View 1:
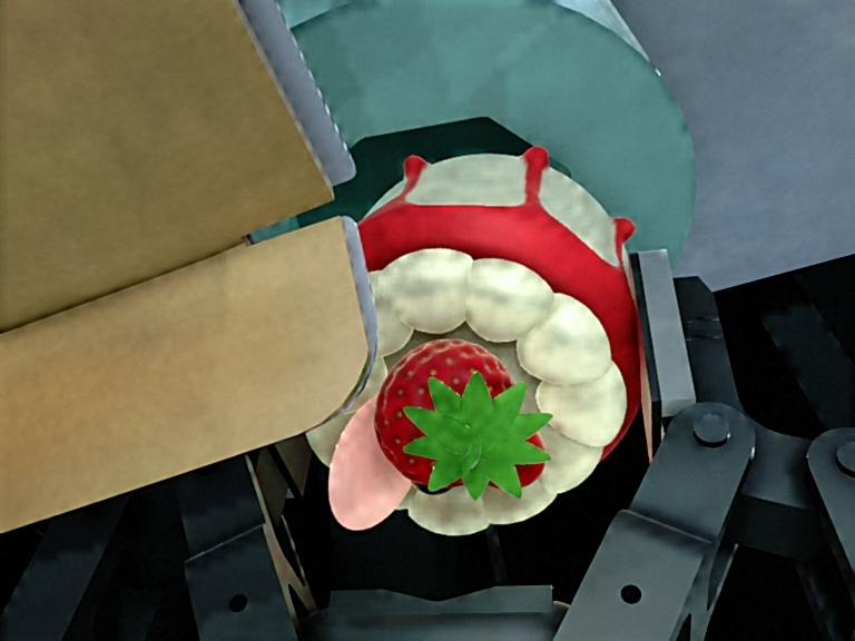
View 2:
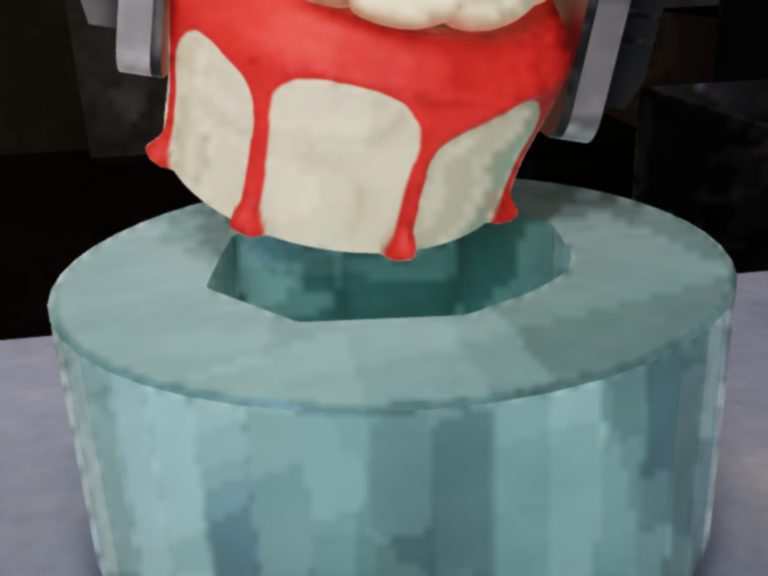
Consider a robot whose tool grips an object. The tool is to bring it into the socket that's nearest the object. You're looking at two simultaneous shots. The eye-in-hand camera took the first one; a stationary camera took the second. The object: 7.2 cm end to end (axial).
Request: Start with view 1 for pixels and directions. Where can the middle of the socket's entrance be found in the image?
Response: (434, 252)

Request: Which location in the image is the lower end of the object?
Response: (482, 298)

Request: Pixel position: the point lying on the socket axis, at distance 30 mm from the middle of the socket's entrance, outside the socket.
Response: (454, 342)

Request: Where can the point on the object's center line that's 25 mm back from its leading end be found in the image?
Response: (471, 358)

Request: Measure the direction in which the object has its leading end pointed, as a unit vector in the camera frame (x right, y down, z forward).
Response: [0.14, -0.48, 0.87]

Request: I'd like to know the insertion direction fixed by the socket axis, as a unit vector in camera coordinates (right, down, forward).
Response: [-0.13, -0.69, 0.71]

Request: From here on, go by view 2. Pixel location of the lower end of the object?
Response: (342, 149)

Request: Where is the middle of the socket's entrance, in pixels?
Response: (389, 250)

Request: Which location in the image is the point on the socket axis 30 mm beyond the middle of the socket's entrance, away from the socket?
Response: (382, 93)

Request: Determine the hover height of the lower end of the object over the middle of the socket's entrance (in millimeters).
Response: 20.5

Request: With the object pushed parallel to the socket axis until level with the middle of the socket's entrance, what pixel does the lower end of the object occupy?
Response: (348, 254)

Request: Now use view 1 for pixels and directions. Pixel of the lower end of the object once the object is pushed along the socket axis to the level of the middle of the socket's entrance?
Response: (466, 240)

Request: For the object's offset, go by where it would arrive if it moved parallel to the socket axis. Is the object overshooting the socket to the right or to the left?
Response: right

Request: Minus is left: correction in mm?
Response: -8.0 mm

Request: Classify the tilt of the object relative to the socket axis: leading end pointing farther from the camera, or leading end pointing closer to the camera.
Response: Farther

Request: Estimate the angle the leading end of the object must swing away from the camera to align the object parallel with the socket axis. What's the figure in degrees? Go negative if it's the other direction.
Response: -18

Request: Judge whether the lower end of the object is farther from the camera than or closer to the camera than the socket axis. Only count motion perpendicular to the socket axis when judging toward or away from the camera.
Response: Closer

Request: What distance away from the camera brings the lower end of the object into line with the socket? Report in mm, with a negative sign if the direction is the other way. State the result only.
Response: 1.2

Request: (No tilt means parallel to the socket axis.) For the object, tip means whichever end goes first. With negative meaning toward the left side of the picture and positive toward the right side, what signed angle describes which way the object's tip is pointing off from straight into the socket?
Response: +12°

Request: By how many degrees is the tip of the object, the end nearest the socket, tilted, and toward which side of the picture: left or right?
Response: 12° to the right

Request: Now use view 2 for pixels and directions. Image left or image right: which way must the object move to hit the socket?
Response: Image right

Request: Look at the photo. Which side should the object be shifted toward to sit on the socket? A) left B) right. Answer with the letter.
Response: B
